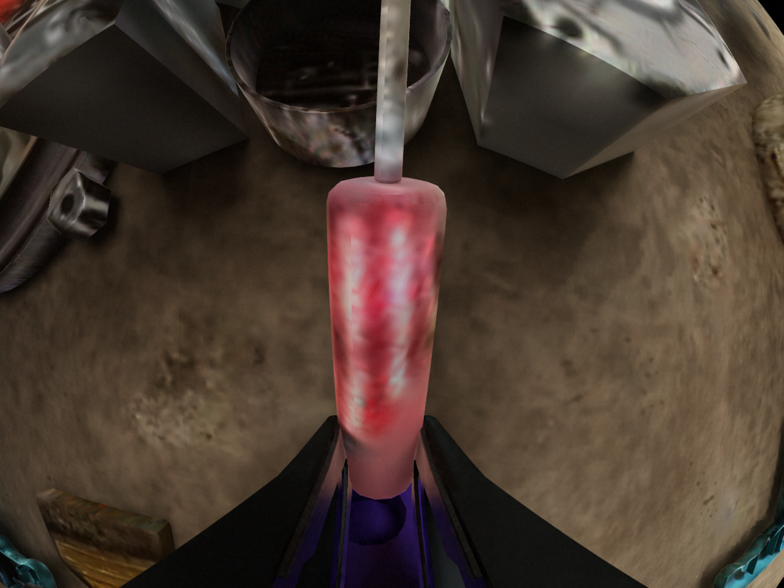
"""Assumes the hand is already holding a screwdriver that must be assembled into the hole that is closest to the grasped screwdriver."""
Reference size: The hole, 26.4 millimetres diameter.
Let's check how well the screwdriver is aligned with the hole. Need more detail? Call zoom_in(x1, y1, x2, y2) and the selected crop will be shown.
zoom_in(230, 180, 630, 580)
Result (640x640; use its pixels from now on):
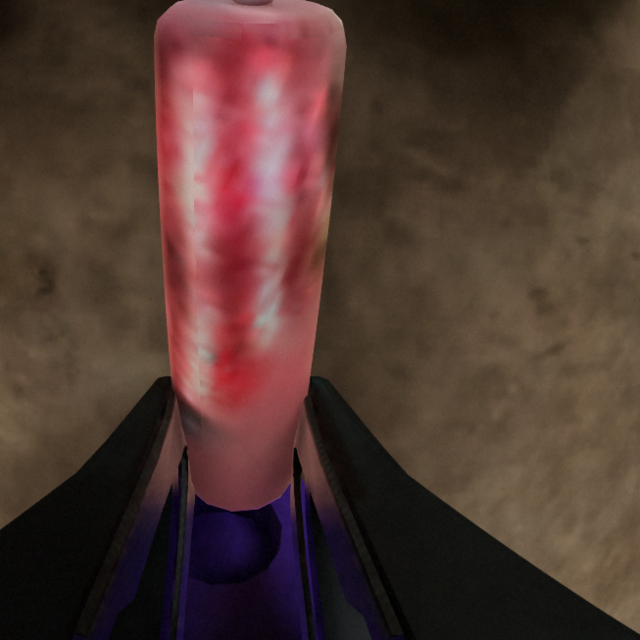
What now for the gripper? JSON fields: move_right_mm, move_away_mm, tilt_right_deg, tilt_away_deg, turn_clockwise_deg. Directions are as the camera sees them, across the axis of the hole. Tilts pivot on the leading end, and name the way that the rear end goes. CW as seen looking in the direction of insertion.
{"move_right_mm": -3.1, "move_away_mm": -2.4, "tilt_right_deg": 1, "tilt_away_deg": 1, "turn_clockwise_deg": 0}
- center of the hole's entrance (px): (220, 531)
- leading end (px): (238, 470)
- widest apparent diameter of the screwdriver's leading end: 107 px
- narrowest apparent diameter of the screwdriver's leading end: 83 px
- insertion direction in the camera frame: [-0.06, 0.89, 0.44]
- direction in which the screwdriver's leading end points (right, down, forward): [-0.04, 0.89, 0.46]
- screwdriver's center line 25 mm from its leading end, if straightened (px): (243, 381)
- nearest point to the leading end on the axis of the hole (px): (221, 479)
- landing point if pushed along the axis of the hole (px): (235, 523)
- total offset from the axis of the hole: 0.39 cm
